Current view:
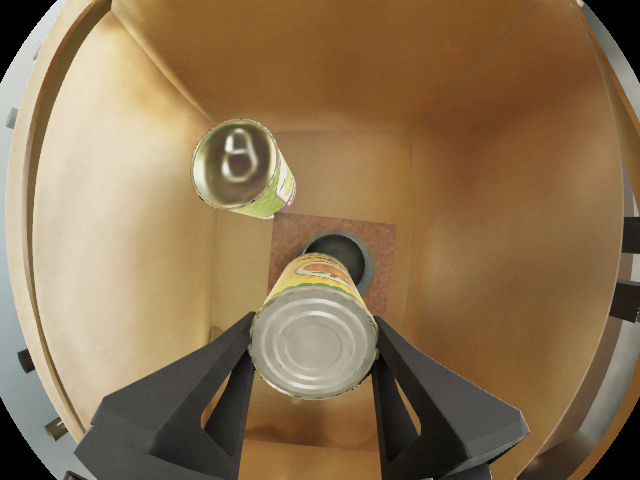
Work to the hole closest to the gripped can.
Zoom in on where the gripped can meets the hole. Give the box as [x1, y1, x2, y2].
[230, 190, 400, 360]
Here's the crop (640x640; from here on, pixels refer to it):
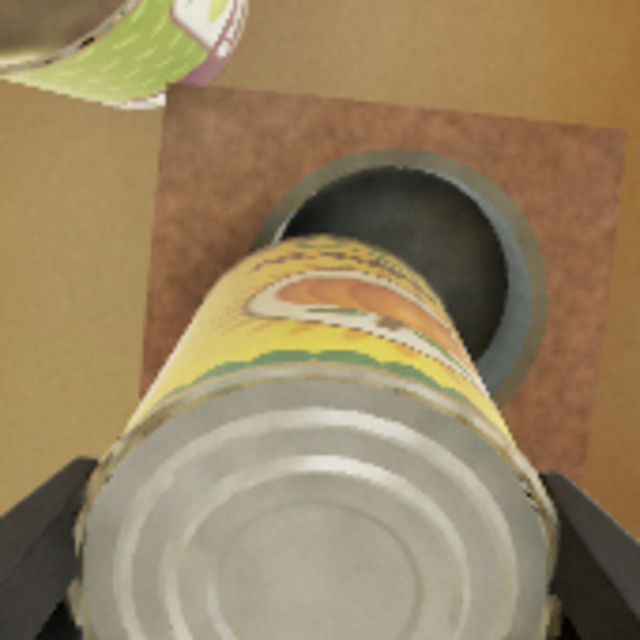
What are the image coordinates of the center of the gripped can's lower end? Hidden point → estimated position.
x=322, y=370
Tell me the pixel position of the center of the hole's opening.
x=395, y=303
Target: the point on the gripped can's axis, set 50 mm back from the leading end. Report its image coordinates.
x=319, y=469
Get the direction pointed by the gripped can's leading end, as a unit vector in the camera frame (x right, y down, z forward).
[-0.01, -0.10, 1.00]
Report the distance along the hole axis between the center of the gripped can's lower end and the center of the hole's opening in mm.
Hard to tell when looking along the axis: probably 0 to 19 mm. A side view would settle it.
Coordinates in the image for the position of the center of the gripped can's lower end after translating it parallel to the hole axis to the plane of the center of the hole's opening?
x=323, y=362
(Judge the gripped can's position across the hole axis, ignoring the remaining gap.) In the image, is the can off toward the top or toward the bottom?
Bottom
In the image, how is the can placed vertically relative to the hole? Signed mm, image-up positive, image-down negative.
-12.3 mm
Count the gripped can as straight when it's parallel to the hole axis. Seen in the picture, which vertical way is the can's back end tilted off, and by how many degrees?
Down, 4°
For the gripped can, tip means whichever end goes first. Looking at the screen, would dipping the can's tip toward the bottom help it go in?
Yes
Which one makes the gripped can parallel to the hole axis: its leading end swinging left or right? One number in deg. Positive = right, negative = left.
1
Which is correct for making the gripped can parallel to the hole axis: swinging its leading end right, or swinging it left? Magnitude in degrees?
Right, 1°
